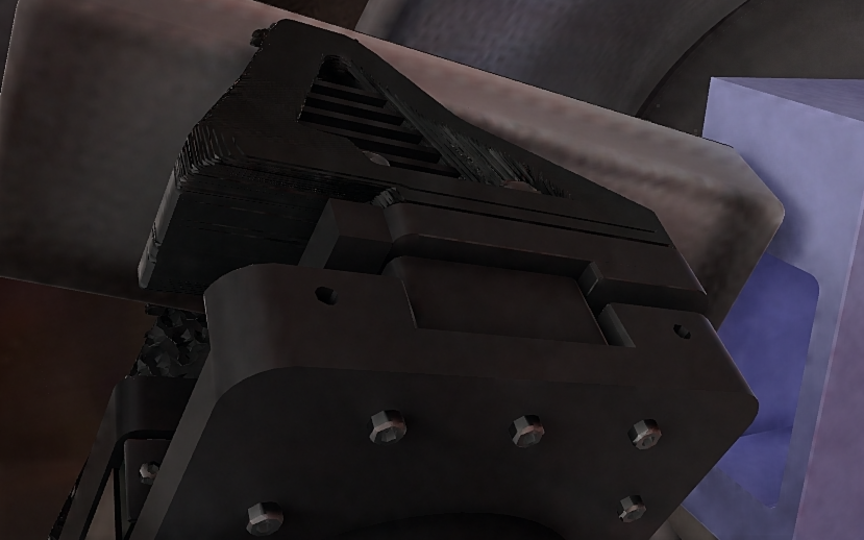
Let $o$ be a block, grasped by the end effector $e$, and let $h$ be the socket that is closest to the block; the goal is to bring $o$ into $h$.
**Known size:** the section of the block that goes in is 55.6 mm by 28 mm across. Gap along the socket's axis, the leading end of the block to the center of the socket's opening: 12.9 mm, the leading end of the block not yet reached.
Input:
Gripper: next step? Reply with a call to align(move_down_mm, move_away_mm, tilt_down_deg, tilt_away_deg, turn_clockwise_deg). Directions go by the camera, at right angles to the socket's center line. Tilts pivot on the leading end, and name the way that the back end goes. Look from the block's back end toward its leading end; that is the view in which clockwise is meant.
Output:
align(23.4, 6.7, 17, -3, -15)
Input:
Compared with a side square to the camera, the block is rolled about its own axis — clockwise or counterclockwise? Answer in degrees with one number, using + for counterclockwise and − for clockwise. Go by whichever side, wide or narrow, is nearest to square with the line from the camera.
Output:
-28
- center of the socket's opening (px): (751, 370)
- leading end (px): (711, 276)
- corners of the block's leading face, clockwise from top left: (741, 152), (793, 212), (681, 401), (644, 329)
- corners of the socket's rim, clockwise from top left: (728, 233), (821, 279), (775, 514), (692, 446)
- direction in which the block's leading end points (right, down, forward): [0.90, 0.23, 0.38]
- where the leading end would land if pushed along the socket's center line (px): (753, 272)
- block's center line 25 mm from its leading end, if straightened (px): (623, 286)
